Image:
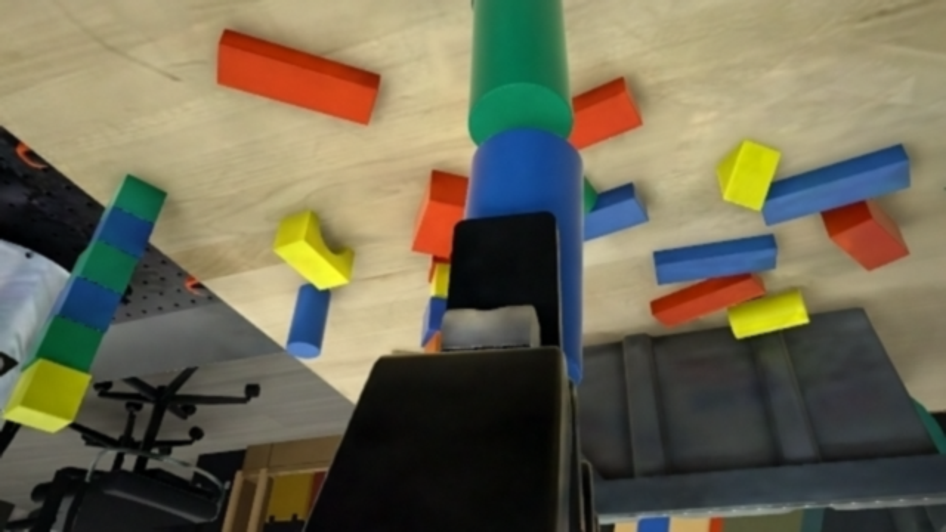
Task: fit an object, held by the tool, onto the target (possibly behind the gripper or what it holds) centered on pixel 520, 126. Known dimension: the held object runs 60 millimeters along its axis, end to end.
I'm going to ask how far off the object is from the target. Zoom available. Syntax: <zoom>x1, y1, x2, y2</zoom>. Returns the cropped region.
<zoom>430, 20, 660, 250</zoom>
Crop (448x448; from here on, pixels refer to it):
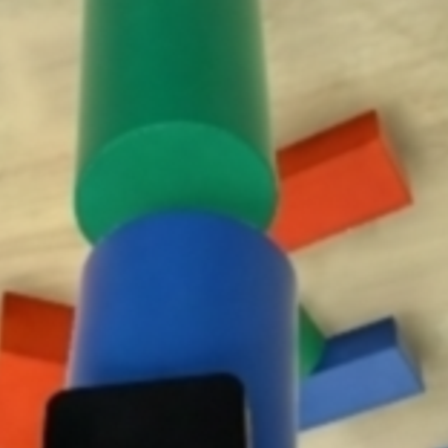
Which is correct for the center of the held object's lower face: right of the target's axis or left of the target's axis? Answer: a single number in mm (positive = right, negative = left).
1.6
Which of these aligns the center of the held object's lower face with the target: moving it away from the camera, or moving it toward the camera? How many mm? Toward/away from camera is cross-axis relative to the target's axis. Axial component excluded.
away, 0.5 mm
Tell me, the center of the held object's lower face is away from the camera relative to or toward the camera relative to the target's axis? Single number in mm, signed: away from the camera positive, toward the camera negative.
-0.5
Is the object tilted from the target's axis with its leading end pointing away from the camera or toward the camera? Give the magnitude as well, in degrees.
toward, 1°
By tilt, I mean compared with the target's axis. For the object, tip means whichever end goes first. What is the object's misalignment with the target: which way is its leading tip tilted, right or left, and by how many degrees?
Right, 4 degrees
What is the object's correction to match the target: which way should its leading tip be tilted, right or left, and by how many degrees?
Left, 4 degrees
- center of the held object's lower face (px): (188, 288)
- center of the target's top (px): (175, 207)
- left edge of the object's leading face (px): (80, 286)
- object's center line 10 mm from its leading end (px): (184, 345)
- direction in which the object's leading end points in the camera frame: [0.10, -0.82, 0.56]
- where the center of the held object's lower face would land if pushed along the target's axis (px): (186, 204)
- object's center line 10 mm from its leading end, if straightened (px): (189, 344)
